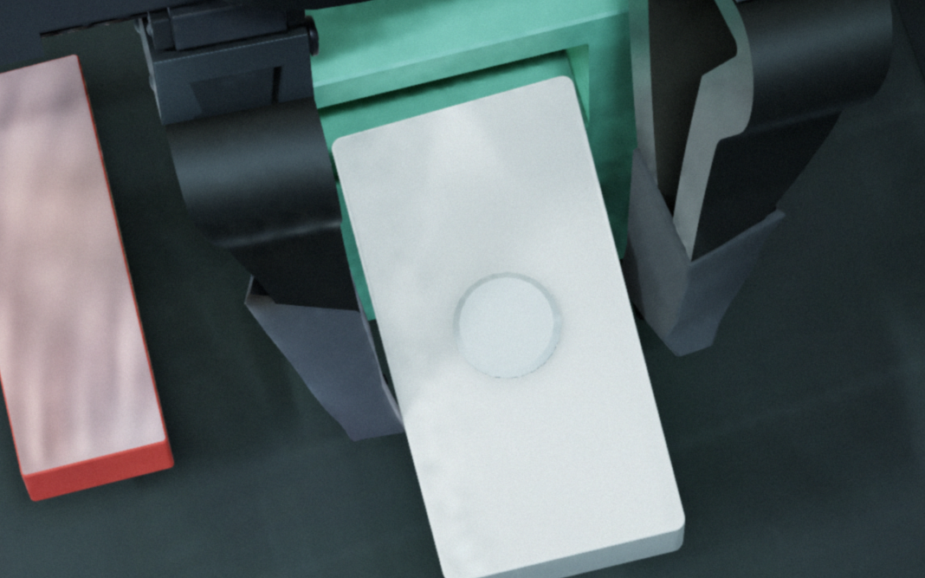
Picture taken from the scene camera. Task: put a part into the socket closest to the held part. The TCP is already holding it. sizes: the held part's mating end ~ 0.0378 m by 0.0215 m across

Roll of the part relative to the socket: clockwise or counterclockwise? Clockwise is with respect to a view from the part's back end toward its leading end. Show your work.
Across its leading end, its midline runs from (339, 150) to (572, 93)
Matched to the socket, that would run from (339, 148) to (572, 96)
So it's rolled about 4° counterclockwise
Answer: Counterclockwise
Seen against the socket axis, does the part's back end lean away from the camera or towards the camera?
Away
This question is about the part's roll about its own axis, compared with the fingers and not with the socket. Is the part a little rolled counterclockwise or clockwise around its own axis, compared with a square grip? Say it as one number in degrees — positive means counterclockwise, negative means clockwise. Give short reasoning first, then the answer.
Across its leading end, its midline runs from (339, 150) to (572, 93)
Square in the fingers, that would run from (339, 146) to (572, 98)
So it's rolled about 7° counterclockwise
Answer: +7
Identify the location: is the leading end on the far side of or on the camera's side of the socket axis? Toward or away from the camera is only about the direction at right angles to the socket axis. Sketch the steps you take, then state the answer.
Leading end at (456, 122), socket at (456, 118)
Gap along the axis ≈ 2.3 mm
Pushed straight in, it lands at (452, 109)
Its miss has a component of 9.0 px towards the camera
Scale that way ≈ 3.11 px/mm
Offset = 9.0 / 3.11 = 2.9 mm
Answer: Camera's side
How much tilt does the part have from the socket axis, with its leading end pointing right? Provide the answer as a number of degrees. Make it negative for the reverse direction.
+2
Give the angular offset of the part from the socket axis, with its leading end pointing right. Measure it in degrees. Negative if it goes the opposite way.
+2
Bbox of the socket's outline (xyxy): [316, 43, 589, 189]
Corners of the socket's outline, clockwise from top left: (316, 108), (588, 43), (589, 126), (331, 189)
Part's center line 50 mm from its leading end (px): (531, 432)
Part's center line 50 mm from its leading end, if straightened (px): (538, 410)
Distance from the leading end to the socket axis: 2.9 mm
